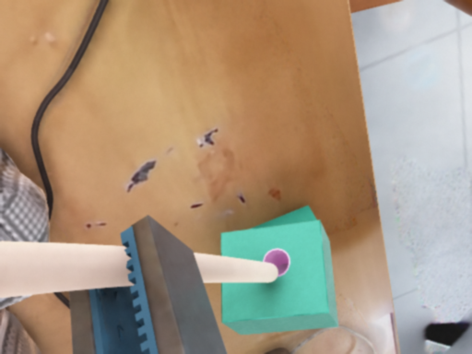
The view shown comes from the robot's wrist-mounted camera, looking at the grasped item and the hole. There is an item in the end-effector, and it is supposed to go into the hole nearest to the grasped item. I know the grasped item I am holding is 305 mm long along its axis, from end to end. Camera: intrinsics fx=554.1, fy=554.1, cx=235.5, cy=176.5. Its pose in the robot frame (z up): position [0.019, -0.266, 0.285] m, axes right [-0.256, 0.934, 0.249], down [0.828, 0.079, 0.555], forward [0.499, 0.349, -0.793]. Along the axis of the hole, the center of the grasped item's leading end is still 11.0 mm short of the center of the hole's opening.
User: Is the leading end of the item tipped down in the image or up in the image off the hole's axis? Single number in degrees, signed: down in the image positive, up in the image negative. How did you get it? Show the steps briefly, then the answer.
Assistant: Leading end at [268, 272]
50 mm back along its center line: [243, 273]
If it were straight, that would be at [243, 243]
The difference has a component of 28.9 px down in the image
At about 2.03 px/mm, that's 28.9 / 2.03 = 14.2 mm
Its back end leans asin(14.2 / 50) = 16° that way, so its leading end points up in the image
Answer: -16

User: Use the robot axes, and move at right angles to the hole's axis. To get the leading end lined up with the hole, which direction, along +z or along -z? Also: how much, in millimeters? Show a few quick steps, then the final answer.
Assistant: Move right ≈ 1.9 mm, along [-0.48, 0.79, 0.37]
Move down in the image ≈ -8.9 mm, along [0.52, -0.08, 0.85]
z: 1.9 × 0.37 + -8.9 × 0.85 = -6.9 mm
Answer: 6.9 mm -z

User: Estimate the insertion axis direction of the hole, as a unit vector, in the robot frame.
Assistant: [0.71, 0.61, -0.37]

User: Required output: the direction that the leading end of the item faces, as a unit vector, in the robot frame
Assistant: [0.52, 0.62, -0.59]

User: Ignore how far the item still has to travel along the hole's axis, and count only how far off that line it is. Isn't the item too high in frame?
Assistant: No

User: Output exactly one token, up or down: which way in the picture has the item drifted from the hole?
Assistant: down

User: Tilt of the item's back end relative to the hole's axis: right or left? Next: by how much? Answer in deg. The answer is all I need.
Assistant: 1 deg left

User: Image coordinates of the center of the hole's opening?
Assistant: [276, 262]

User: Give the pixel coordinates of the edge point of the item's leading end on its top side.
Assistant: [267, 262]

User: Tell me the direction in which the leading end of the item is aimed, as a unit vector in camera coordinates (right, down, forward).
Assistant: [0.30, 0.15, 0.94]

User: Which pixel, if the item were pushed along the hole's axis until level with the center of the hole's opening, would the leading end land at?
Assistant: [273, 277]
